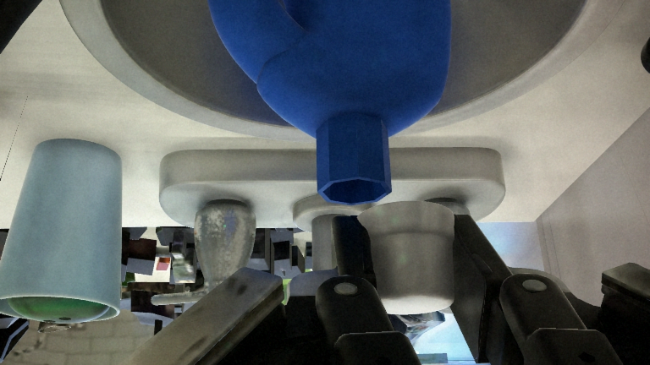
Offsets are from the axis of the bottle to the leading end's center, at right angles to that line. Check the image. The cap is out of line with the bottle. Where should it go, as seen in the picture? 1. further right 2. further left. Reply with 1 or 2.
2

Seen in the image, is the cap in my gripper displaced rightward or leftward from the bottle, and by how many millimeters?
Rightward, 12.7 mm

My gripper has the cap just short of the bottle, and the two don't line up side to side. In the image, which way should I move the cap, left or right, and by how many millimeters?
Left, 12.7 mm

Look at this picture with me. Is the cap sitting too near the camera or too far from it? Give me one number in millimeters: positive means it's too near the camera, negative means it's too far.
+2.2 mm

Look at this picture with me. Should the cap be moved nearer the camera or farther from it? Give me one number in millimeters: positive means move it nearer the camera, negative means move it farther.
-2.2 mm
